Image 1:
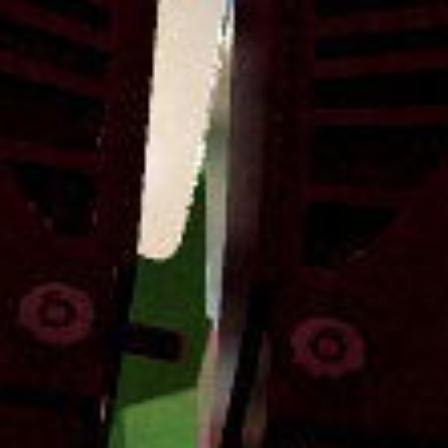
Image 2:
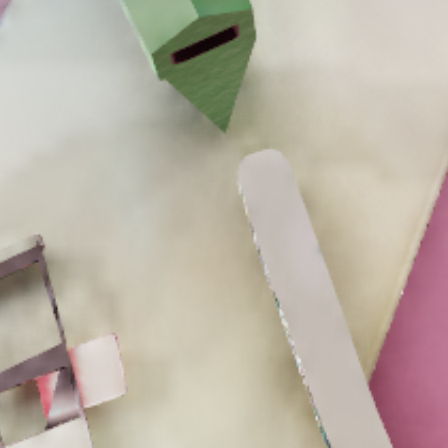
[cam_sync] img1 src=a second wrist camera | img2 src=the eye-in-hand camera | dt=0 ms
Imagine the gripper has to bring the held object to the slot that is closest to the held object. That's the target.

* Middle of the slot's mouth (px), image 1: (141, 340)
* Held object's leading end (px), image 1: (144, 247)
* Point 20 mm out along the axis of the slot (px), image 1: (134, 246)
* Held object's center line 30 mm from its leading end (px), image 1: (176, 68)
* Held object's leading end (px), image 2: (256, 154)
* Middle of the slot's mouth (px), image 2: (205, 45)
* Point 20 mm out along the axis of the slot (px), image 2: (271, 173)
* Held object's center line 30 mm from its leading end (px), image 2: (335, 372)
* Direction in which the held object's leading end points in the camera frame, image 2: [-0.34, -0.92, 0.18]
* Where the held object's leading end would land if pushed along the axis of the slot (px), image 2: (205, 54)
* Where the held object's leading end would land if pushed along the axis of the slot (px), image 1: (148, 321)

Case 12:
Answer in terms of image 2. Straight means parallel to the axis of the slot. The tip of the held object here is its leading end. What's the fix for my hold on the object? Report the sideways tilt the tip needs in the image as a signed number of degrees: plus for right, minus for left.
-7°

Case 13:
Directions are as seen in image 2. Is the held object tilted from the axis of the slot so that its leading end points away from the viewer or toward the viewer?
Toward

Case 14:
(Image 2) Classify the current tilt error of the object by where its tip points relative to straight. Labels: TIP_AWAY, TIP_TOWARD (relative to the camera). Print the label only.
TIP_TOWARD

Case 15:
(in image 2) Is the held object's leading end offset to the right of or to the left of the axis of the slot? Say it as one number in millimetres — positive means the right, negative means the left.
-0.5

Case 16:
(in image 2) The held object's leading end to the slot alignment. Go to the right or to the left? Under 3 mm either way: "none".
none

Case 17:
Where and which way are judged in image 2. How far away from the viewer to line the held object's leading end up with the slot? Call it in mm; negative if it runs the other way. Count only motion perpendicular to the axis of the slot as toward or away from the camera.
-2.4

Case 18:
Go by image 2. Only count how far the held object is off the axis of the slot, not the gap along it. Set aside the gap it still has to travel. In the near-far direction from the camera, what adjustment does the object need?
Move it nearer the camera.

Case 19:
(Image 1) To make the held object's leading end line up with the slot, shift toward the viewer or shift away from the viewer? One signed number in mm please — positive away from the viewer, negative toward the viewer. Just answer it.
-2.2
